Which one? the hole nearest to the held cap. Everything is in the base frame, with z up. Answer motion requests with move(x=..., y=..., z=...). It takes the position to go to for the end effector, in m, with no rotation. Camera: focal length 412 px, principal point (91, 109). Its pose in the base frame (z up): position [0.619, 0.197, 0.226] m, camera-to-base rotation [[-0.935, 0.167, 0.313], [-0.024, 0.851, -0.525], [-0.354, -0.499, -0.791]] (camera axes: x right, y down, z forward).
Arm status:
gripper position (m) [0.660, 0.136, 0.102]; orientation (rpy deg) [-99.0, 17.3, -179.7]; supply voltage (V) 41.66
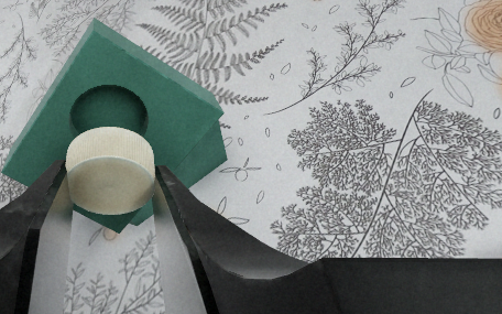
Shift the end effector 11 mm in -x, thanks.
move(x=0.649, y=0.136, z=0.102)

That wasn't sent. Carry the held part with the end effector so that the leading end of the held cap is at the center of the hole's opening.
move(x=0.663, y=0.117, z=0.095)
